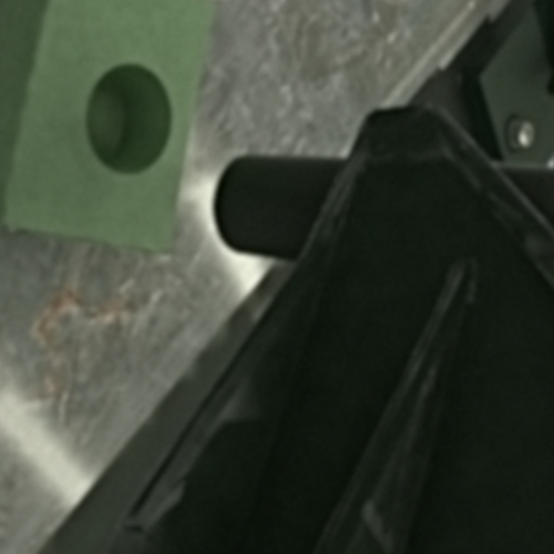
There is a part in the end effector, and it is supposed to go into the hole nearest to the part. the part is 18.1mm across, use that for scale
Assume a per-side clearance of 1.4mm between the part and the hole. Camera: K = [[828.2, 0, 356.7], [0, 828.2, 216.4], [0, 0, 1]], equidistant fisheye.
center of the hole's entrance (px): [130, 118]
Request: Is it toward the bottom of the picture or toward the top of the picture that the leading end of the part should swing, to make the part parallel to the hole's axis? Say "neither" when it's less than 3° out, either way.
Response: neither
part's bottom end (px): [244, 204]
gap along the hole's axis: 21 mm
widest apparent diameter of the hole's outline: 112 px
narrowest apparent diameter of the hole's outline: 86 px
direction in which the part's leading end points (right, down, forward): [-0.82, -0.07, 0.56]
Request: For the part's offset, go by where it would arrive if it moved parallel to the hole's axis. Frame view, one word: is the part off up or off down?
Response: down
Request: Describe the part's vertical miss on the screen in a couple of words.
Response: Too far down
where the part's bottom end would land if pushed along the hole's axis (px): [167, 196]
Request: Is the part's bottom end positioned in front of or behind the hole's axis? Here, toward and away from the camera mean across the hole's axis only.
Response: behind
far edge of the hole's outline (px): [172, 122]
